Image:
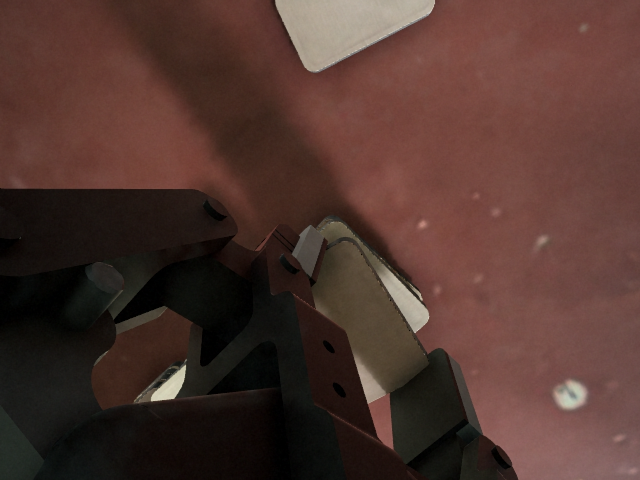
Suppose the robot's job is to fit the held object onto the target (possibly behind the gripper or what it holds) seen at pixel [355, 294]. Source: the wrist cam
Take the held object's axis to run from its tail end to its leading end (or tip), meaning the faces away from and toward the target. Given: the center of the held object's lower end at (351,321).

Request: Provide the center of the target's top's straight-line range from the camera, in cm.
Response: 17.9 cm

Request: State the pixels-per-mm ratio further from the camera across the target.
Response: 2.8

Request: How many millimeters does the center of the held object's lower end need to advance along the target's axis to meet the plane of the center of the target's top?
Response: 22.3 mm

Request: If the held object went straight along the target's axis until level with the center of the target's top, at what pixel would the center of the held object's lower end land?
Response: (353,297)

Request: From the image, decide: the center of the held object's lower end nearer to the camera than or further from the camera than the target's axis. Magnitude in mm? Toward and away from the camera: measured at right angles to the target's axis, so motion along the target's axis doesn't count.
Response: 0.8 mm further

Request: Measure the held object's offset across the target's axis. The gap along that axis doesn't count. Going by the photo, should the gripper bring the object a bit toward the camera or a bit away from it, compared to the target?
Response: A bit toward the camera, 0.8 mm.

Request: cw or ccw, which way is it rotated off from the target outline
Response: cw

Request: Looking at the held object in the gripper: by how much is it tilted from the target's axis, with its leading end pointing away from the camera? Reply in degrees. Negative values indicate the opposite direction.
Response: -3

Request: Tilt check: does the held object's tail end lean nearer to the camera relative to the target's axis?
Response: No

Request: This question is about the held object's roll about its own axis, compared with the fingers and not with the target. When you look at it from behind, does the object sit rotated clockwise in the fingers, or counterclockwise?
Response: clockwise

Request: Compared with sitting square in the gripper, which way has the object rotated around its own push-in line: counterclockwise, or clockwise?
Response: It has rotated clockwise, by 14 degrees.

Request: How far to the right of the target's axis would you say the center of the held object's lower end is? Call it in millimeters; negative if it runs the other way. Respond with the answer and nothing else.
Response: -0.5
